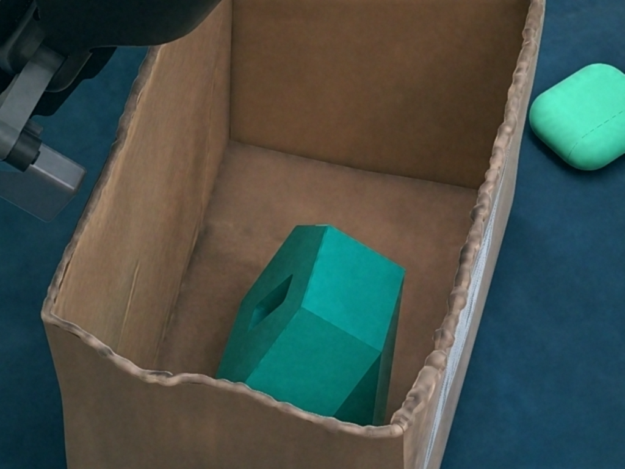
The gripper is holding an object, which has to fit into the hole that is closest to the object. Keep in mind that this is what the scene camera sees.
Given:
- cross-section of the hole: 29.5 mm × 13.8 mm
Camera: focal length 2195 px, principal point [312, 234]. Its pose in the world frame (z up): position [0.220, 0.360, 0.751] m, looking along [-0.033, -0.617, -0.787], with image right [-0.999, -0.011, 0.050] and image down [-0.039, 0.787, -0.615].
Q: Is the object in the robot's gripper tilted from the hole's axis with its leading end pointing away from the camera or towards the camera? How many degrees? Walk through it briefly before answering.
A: If it were straight, the object would be seen about 80° from end-on
It's seen about 81° from end-on
Its rear end leans 81 - 80 = 1° away from the camera, so its leading end points towards the camera
Final answer: towards, 1°

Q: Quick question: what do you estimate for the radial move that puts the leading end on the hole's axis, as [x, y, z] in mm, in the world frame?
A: [-0.1, -5.3, -2.1]

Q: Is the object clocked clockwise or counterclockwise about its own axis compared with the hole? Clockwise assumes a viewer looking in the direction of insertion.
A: clockwise

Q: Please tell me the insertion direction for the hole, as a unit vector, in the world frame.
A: [-0.86, 0.21, -0.47]

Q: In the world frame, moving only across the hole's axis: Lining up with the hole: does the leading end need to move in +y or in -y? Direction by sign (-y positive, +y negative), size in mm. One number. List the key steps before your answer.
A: Move down in the image ≈ -2.7 mm, along [0.46, 0.71, -0.53]
Move away from the camera ≈ 5.0 mm, along [0.22, -0.67, -0.71]
y: -2.7 × 0.71 + 5.0 × -0.67 = -5.3 mm
Final answer: 5.3

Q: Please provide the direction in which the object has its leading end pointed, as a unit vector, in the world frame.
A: [-0.86, 0.22, -0.46]

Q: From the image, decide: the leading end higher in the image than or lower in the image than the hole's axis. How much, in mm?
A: lower, 2.7 mm

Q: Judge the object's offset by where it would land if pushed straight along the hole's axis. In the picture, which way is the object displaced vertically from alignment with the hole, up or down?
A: Down

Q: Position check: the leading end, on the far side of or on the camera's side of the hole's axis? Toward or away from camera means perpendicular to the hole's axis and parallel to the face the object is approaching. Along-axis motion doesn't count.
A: camera's side

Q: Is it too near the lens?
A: Yes
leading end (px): [69, 197]
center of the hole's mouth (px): [269, 303]
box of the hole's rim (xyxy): [246, 272, 293, 333]
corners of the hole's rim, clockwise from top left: [255, 305], [293, 272], [284, 301], [246, 333]
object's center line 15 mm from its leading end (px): [33, 176]
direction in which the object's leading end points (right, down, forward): [0.83, 0.49, 0.26]
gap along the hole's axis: 86.4 mm
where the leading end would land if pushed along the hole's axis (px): [269, 311]
